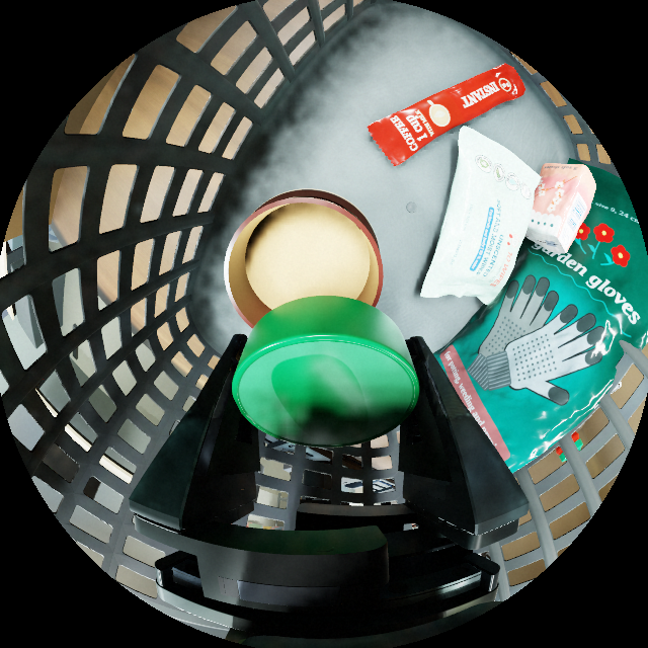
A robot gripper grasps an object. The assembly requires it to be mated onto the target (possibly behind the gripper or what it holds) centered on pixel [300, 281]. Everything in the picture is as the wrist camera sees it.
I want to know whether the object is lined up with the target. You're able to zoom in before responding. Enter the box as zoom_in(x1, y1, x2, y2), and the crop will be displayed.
zoom_in(150, 140, 510, 500)
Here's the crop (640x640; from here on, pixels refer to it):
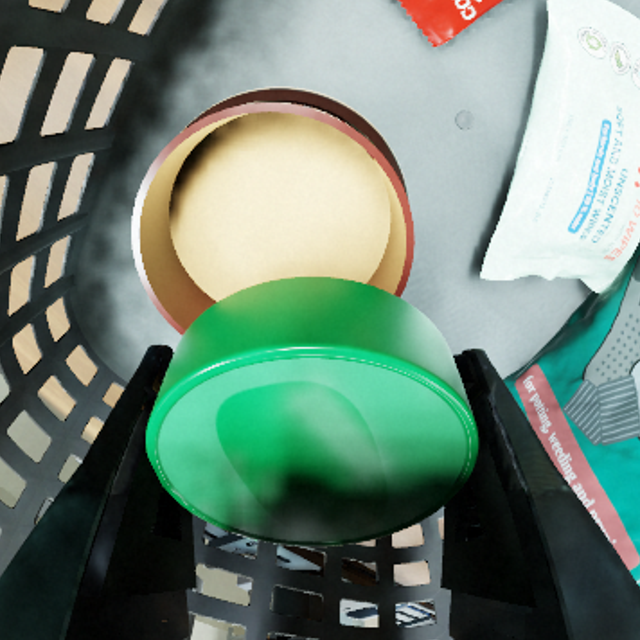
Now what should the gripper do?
Tilt the object's rear end 3° nearer to the camera, pivoting on its leading end. Move the object 1.3 cm to the left and 3.4 cm nearer to the camera. Then push it straight on.
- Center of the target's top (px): (268, 252)
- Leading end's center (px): (312, 406)
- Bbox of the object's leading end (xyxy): [169, 275, 455, 485]
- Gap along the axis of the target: 0.7 cm
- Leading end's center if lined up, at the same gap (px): (264, 265)
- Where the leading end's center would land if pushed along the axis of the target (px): (313, 387)
